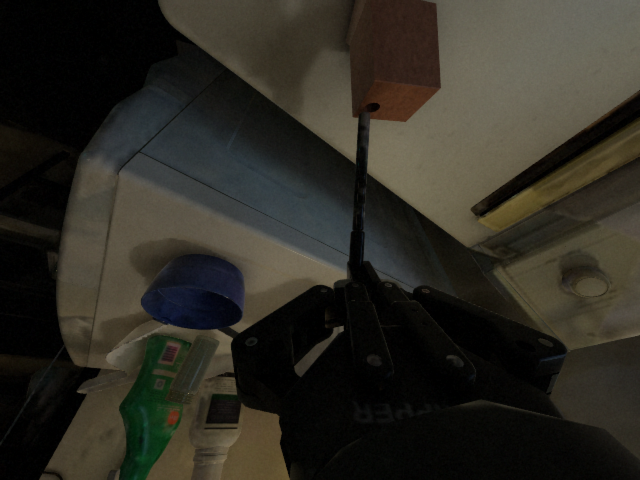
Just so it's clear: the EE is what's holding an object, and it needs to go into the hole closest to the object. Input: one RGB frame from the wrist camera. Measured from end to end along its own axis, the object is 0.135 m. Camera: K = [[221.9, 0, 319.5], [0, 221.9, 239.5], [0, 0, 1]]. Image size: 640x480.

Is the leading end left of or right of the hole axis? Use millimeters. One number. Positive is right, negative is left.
-5.3

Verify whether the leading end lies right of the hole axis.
No

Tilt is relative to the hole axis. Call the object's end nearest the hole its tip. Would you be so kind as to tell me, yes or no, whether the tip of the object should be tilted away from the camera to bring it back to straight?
Yes

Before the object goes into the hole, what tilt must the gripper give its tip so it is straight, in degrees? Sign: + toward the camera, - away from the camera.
-3°

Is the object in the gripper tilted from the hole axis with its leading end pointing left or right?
Right

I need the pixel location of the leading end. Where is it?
(364, 113)

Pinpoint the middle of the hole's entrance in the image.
(372, 107)

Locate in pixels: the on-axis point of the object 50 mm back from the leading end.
(360, 184)

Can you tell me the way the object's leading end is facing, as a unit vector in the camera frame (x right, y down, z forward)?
[0.05, -1.00, -0.05]

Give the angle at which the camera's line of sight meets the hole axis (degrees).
59 degrees

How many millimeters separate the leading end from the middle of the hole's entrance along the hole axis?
3.7 mm

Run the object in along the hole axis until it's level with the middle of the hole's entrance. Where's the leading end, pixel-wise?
(364, 108)
